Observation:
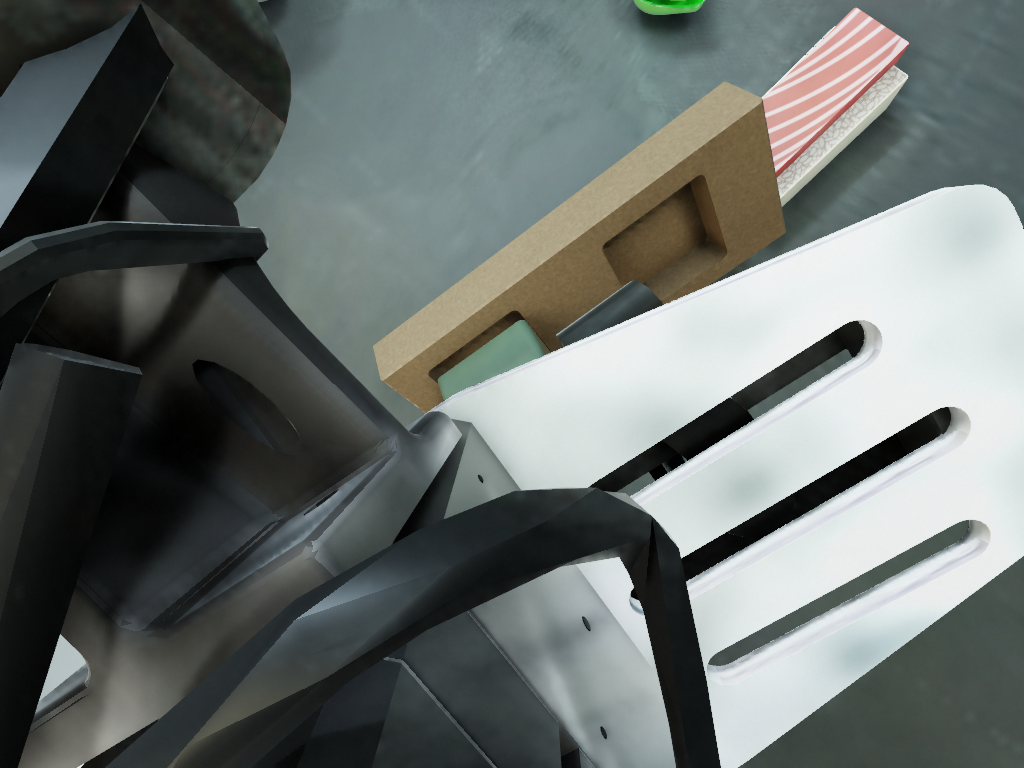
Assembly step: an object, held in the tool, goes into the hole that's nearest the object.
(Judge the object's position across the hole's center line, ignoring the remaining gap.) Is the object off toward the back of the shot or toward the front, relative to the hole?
Toward the back

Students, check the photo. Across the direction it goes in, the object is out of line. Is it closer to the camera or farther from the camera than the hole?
Farther

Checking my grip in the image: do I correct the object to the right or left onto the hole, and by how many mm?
Left, 1 mm
